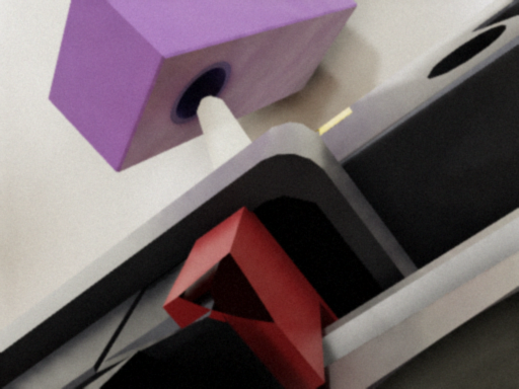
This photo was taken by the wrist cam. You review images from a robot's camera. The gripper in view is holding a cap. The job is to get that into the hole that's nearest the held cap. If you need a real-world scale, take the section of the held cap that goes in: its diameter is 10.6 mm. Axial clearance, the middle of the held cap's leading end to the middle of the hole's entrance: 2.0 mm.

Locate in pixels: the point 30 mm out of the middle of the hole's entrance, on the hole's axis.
(293, 184)
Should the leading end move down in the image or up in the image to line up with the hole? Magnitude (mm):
0 mm
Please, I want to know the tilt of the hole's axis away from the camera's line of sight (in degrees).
67
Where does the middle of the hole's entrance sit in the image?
(201, 93)
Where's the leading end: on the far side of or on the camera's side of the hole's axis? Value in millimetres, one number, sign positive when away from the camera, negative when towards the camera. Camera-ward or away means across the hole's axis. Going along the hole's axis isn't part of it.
0
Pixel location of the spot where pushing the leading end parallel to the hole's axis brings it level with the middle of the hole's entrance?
(200, 93)
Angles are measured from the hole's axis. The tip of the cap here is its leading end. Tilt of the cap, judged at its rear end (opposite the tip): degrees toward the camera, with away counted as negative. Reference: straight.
4°
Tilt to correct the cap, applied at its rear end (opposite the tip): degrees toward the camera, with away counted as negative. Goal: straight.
-4°
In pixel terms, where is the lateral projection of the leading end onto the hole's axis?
(207, 99)
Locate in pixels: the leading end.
(206, 99)
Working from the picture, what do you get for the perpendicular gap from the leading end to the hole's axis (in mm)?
0
